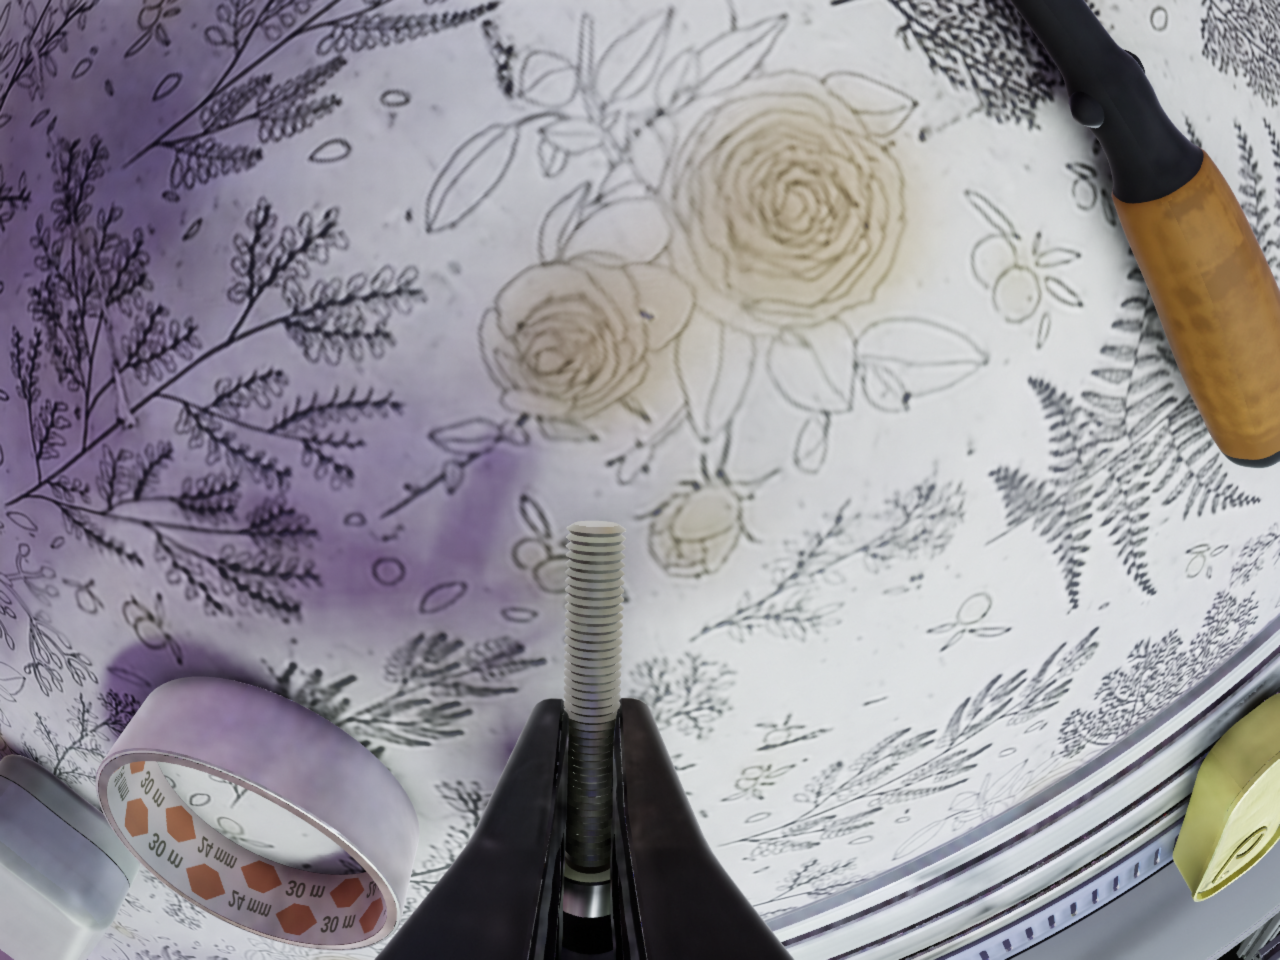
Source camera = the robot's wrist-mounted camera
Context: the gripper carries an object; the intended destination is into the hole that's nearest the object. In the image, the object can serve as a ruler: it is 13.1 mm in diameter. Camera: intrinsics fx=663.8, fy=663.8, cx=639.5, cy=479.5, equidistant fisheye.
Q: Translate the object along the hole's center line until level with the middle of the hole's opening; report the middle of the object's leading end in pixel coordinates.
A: (589, 914)
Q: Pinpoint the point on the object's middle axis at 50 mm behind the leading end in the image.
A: (594, 615)
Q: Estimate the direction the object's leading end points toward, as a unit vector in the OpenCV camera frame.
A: [-0.04, 1.00, 0.08]
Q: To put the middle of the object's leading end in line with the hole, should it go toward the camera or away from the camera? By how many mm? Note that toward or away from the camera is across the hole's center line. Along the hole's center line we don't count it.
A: Toward, 0.4 mm
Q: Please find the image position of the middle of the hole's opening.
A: (590, 915)
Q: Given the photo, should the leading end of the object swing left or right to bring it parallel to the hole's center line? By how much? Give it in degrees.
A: Right, 0.3°
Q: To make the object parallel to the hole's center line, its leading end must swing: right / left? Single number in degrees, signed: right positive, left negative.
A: 0.3
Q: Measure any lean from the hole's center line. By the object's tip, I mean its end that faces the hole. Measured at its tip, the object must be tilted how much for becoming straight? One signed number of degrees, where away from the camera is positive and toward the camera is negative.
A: +19.3°
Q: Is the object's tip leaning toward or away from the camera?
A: It's leaning toward the camera.
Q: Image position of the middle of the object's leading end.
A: (589, 895)
